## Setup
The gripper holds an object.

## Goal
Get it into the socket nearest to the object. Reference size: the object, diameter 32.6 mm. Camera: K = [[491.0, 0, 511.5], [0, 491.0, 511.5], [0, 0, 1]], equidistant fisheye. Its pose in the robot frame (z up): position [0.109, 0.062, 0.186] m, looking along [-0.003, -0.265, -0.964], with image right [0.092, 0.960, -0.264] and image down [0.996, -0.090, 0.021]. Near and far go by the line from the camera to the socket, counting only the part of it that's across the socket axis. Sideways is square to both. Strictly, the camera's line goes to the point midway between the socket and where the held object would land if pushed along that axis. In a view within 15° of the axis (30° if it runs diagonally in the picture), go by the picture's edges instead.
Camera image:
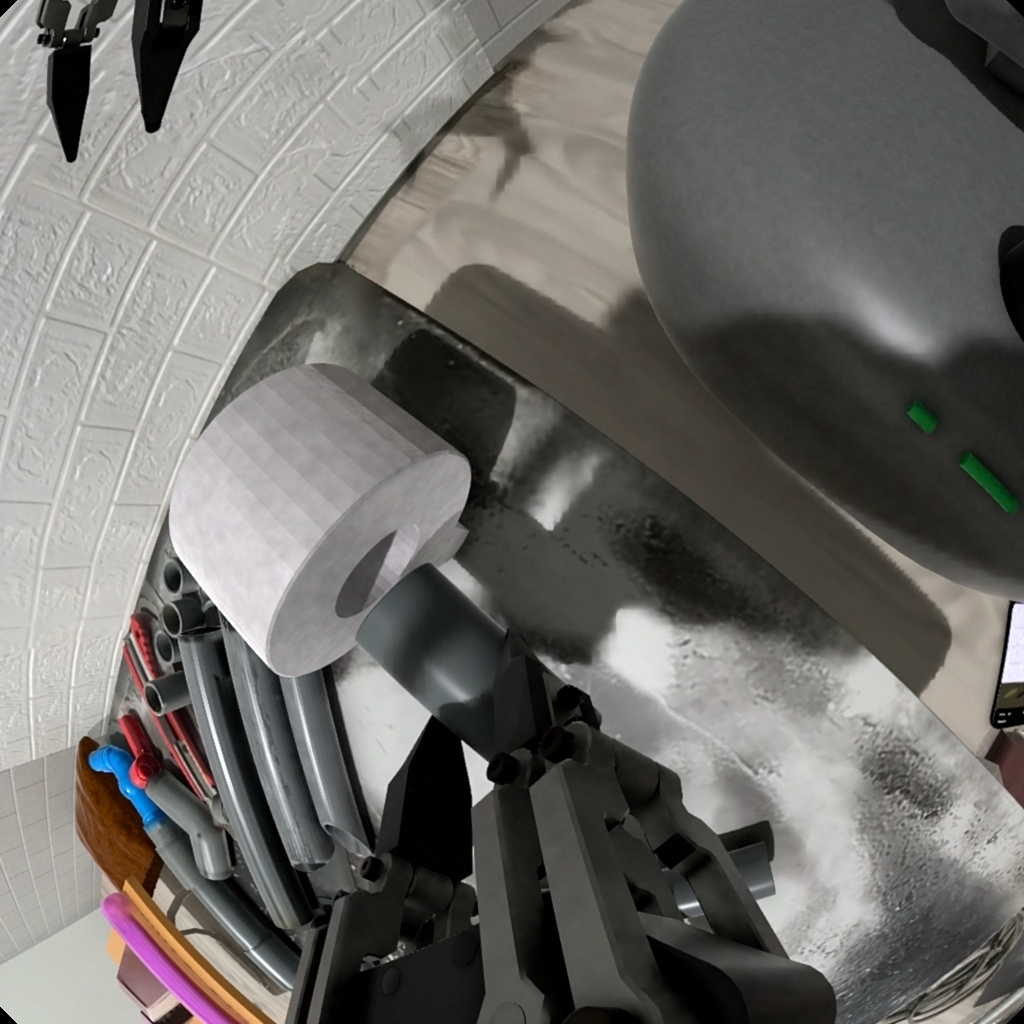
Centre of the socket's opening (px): (379, 572)
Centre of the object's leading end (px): (393, 602)
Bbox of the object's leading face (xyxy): [354, 561, 430, 641]
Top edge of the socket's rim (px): (418, 528)
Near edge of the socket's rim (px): (363, 557)
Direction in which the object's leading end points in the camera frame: [-0.75, -0.65, 0.13]
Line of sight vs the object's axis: 79°
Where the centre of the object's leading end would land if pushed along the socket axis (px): (374, 585)
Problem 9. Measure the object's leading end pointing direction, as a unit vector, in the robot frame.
[-0.72, -0.69, 0.06]
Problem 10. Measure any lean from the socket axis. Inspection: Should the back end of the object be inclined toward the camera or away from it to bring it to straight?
The back end should be inclined 5° toward the camera.
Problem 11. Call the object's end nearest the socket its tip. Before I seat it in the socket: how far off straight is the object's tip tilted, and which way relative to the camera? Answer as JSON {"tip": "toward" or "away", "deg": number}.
{"tip": "toward", "deg": 5}
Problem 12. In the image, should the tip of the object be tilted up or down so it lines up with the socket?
down
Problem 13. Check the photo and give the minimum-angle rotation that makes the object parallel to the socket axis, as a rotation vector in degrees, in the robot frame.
[3, -2, 4]
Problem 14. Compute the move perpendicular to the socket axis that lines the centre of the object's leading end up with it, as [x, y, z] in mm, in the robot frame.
[-4.0, 3.6, 2.5]
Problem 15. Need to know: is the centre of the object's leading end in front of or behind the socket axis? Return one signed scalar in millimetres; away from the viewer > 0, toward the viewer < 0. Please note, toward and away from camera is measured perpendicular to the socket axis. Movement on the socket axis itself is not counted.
5
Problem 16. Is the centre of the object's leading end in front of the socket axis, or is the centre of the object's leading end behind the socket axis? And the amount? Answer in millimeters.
Behind, 5 mm
